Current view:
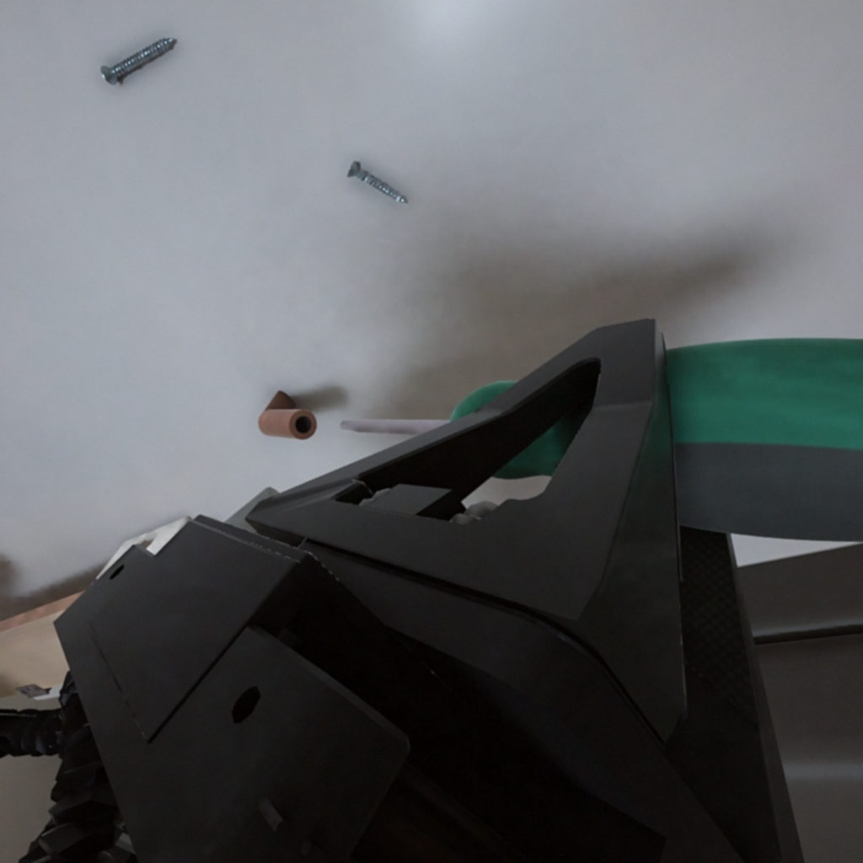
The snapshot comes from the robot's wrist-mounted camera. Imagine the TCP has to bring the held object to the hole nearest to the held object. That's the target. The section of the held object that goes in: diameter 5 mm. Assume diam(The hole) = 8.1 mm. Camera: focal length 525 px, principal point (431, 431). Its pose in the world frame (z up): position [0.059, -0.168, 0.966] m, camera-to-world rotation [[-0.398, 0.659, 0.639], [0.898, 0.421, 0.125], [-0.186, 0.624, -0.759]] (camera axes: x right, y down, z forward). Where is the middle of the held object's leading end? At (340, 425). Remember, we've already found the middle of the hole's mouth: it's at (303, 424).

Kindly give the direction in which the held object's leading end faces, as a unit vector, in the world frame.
[0.73, -0.47, -0.49]
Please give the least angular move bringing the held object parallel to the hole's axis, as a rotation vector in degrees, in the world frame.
[0, 1, 0]
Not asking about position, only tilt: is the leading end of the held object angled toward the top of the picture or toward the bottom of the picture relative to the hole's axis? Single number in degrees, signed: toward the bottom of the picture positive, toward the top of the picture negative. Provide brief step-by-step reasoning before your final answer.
Leading end at (340, 425)
50 mm back along its center line: (415, 426)
If it were straight, that would be at (414, 429)
The difference has a component of 2.2 px toward the top of the picture
At about 3.05 px/mm, that's 2.2 / 3.05 = 0.7 mm
Its tail end leans asin(0.7 / 50) = 1° that way, so its leading end points toward the bottom of the picture
=> 1
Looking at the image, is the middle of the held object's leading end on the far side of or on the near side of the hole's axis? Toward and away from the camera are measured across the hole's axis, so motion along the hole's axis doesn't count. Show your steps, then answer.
Leading end at (340, 425), hole at (303, 424)
Gap along the axis ≈ 43.4 mm
Pushed straight in, it lands at (295, 423)
Its miss has a component of 7.6 px to the near side
Scale that way ≈ 2.01 px/mm
Offset = 7.6 / 2.01 = 3.8 mm
=> near side
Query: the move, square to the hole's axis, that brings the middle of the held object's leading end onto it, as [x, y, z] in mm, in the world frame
[0.9, 3.3, -1.8]
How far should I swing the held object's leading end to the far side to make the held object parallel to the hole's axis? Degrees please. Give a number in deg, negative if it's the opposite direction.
0
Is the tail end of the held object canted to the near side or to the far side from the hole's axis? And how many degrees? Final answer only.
0°
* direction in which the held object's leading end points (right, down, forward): [-0.63, -0.02, 0.78]
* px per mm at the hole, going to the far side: 2.0
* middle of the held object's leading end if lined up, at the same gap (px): (349, 427)
